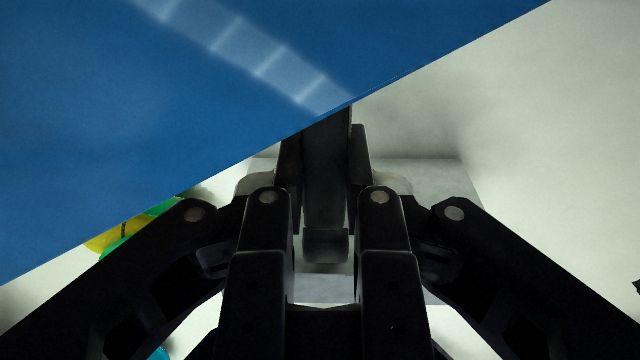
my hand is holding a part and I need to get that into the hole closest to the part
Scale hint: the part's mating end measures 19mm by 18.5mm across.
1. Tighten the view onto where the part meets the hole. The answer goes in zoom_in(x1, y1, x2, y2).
zoom_in(170, 0, 460, 290)
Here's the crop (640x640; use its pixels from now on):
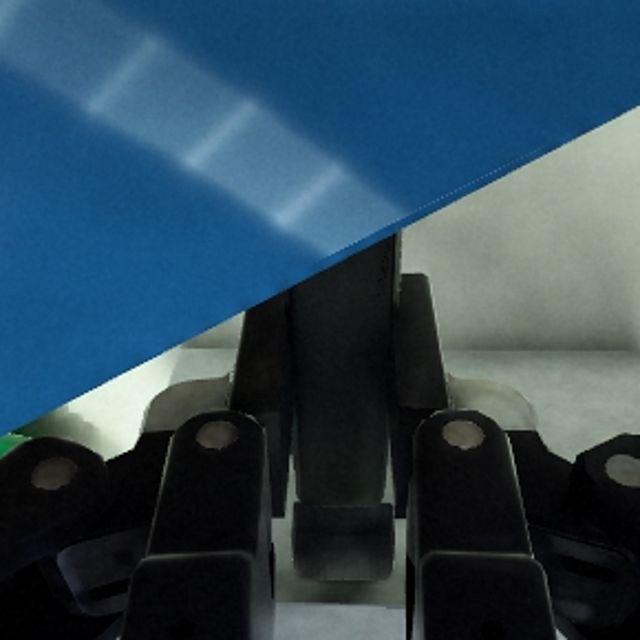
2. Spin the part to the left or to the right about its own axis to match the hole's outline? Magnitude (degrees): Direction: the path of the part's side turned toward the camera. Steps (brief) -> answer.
Across its leading end, its midline runs from x=292, y=471 to x=385, y=471
Matched to the hole, that would run from x=292, y=470 to x=385, y=471
So it's rolled about 1° to the right
Answer: 1° left
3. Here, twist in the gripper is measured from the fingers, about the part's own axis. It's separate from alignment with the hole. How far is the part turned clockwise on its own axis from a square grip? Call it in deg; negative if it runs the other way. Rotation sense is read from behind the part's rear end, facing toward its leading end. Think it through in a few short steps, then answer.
Across its leading end, its midline runs from x=292, y=471 to x=385, y=471
Square in the fingers, that would run from x=292, y=471 to x=385, y=470
So it's rolled about 0°
Answer: 0
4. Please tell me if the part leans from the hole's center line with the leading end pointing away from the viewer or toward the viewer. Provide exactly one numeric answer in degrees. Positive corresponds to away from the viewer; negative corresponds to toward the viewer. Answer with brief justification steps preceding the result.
If it were straight, the part would be seen about 47° from end-on
It's seen about 36° from end-on
Its rear end leans 47 - 36 = 11° toward the viewer, so its leading end points away from the viewer
Answer: 11
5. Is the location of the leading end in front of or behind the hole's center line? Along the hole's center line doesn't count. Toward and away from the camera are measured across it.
behind
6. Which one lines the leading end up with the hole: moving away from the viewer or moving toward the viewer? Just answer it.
toward
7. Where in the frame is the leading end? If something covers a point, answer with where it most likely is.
x=339, y=471
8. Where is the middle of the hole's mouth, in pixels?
x=342, y=539
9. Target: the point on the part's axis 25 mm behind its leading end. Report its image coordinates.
x=338, y=388
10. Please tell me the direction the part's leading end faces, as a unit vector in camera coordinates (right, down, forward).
[0.01, 0.66, 0.75]
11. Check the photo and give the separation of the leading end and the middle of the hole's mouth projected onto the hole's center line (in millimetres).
13.5
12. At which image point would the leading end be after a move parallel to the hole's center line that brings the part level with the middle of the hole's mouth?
x=339, y=517
